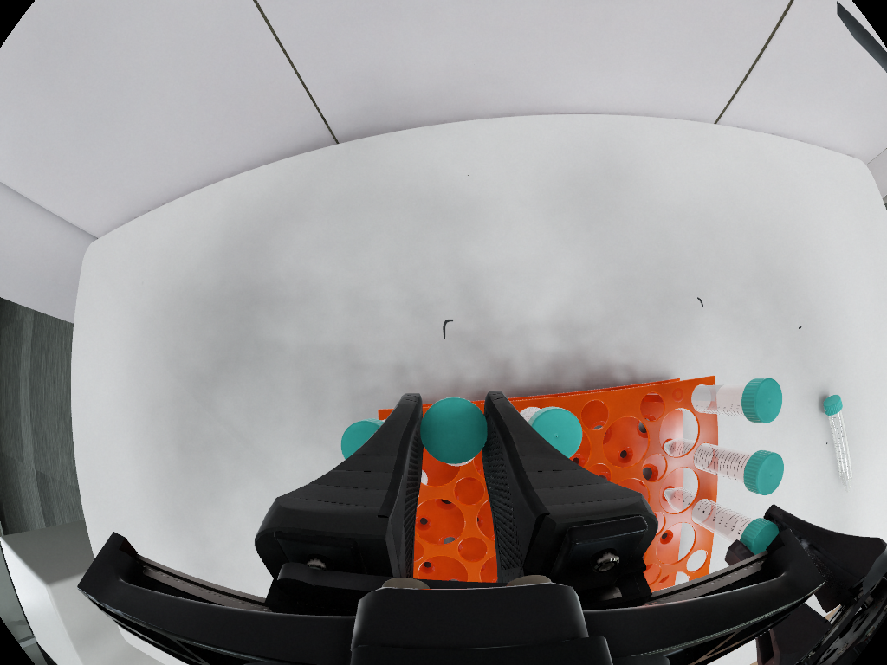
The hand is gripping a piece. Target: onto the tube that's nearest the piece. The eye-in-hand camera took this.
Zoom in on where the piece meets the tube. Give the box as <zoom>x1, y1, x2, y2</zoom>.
<zoom>380, 330, 540, 490</zoom>
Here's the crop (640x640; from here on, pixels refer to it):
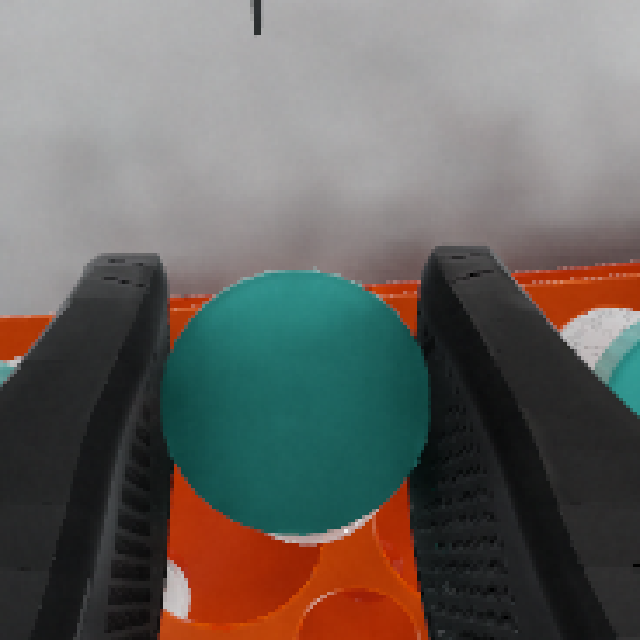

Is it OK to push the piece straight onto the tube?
No. Swing the piece's tail end 6.1° left and 2.8° toward the bottom of the picture, pivoting on its leading end. Shift the piece 7.8 mm toward the bottom of the picture. Then push it straight on.
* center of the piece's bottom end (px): (293, 396)
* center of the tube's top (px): (306, 459)
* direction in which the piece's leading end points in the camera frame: [0.00, 0.20, 0.98]
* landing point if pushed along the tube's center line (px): (306, 378)
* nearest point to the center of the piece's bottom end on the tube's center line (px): (292, 486)
